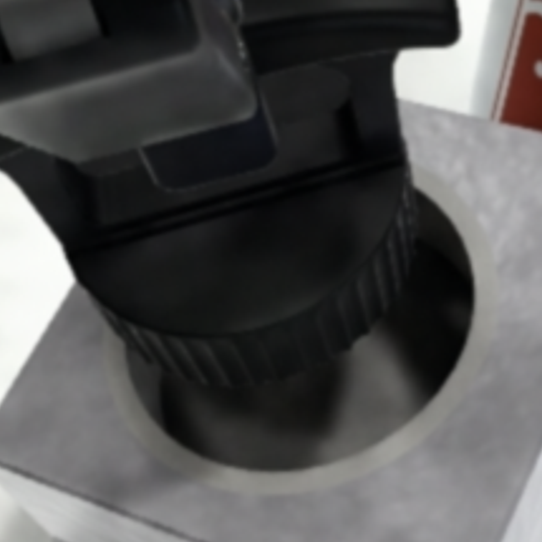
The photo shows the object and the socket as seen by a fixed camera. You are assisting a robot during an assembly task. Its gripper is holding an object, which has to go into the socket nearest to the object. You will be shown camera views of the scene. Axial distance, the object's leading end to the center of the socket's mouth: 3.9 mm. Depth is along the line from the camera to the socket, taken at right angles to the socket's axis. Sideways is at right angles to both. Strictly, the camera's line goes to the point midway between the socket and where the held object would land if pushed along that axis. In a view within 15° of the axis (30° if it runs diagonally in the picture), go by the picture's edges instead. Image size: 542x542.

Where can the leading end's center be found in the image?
x=252, y=238
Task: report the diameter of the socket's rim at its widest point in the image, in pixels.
359 px
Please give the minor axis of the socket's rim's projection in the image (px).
295 px
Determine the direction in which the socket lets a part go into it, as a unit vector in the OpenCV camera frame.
[0.21, 0.47, 0.86]
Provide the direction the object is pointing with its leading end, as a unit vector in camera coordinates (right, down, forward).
[0.16, 0.42, 0.89]
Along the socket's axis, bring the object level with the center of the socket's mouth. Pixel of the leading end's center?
x=257, y=249
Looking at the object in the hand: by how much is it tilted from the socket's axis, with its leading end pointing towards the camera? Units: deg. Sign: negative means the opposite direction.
-4
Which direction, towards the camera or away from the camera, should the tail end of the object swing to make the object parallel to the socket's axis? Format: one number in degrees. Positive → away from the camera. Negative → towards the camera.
4
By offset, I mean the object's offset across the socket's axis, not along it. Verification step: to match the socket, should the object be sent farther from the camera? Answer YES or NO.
NO
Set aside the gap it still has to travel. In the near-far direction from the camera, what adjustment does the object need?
Move it nearer the camera.
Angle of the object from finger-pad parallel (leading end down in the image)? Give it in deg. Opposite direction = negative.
1
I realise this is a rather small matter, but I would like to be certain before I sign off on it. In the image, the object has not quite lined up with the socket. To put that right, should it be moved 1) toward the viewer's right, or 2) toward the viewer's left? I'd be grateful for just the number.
1
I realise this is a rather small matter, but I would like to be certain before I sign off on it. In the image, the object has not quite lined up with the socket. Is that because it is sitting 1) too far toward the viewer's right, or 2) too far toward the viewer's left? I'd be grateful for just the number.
2
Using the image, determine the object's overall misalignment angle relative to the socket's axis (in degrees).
5 degrees
